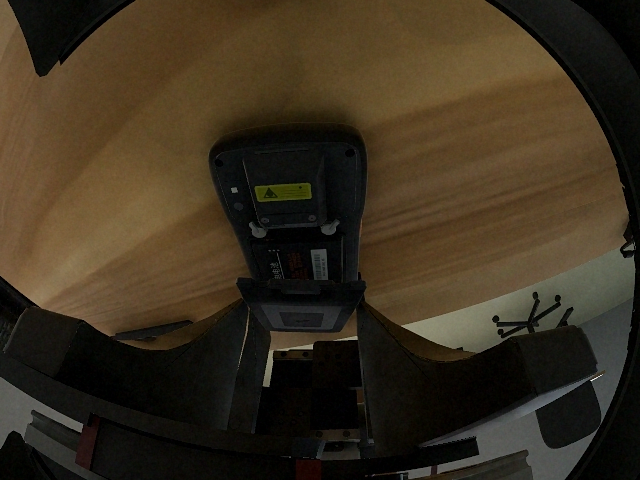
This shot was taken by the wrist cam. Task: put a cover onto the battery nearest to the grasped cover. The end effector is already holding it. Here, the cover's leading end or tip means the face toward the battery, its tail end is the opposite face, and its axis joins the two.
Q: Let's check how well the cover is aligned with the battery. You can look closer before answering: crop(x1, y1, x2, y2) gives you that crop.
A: crop(230, 210, 400, 380)
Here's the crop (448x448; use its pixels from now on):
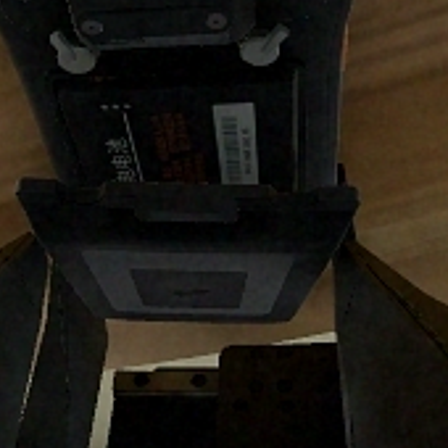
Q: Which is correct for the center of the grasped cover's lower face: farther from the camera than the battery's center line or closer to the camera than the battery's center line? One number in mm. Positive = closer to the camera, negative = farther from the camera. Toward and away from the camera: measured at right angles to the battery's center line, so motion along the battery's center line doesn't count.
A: 2
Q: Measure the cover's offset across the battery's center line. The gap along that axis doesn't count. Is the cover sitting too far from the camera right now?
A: No
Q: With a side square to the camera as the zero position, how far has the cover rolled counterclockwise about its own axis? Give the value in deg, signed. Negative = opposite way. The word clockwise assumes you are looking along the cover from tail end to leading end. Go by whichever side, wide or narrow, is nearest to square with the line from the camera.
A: 1.3
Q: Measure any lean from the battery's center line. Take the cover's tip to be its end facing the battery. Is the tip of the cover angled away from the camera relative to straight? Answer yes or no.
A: no
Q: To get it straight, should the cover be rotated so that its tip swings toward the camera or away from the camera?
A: Away from the camera
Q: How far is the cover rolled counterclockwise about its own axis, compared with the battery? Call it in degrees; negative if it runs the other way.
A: -5.9
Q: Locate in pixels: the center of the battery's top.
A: x=190, y=190
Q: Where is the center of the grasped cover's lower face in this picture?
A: x=190, y=253
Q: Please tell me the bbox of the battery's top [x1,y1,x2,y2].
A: [52, 82, 295, 264]
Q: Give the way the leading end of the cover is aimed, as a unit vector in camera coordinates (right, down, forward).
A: [0.01, -0.88, 0.48]
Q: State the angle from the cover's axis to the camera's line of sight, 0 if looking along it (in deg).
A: 74.8
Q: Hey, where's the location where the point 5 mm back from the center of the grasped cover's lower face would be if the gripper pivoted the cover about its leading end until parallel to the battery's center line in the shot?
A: x=190, y=273
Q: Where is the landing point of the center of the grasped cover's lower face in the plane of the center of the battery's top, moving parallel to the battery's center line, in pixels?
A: x=193, y=185
